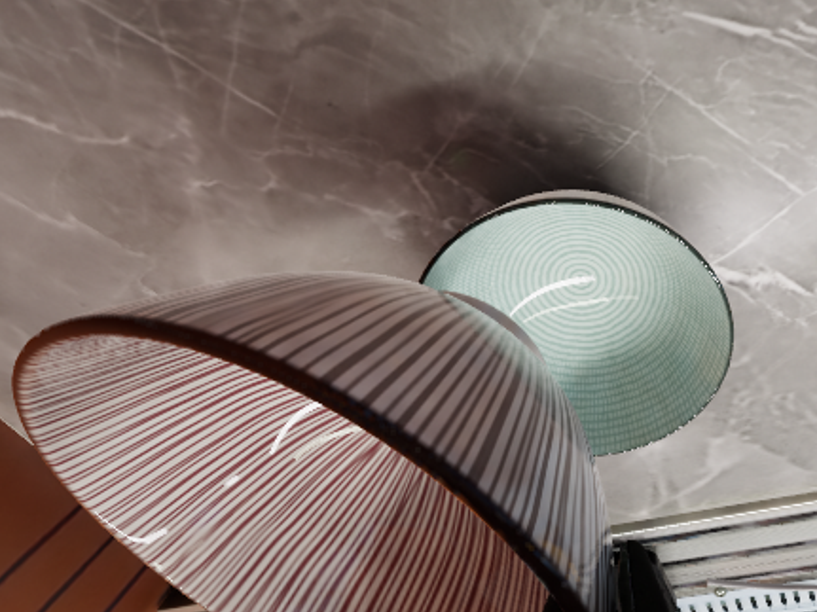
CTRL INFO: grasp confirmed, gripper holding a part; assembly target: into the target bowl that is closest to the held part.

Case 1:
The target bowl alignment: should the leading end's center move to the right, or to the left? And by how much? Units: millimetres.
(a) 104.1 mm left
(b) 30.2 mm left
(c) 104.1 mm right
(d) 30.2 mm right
d
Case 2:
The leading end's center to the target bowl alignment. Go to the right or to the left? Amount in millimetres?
Right, 30.2 mm
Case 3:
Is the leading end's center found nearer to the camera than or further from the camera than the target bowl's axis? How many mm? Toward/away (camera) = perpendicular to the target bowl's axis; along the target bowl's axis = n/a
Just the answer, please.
Nearer, 11.6 mm
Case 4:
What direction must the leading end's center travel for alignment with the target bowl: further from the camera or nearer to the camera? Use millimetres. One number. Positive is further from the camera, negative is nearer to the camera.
11.6
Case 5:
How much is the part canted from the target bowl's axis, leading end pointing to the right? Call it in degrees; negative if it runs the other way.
14
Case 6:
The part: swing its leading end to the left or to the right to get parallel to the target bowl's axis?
Left
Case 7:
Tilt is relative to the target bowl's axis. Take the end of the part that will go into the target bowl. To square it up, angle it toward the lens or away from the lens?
Away from the lens
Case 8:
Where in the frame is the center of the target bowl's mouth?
(572, 348)
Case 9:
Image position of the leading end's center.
(469, 362)
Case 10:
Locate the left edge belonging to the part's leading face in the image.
(391, 329)
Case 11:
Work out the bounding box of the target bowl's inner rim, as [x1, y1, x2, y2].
[417, 205, 728, 453]
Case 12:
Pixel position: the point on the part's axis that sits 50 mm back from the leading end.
(340, 531)
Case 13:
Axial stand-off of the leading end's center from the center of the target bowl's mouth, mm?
30.5 mm
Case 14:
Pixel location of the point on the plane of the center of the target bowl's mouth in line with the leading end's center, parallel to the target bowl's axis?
(493, 302)
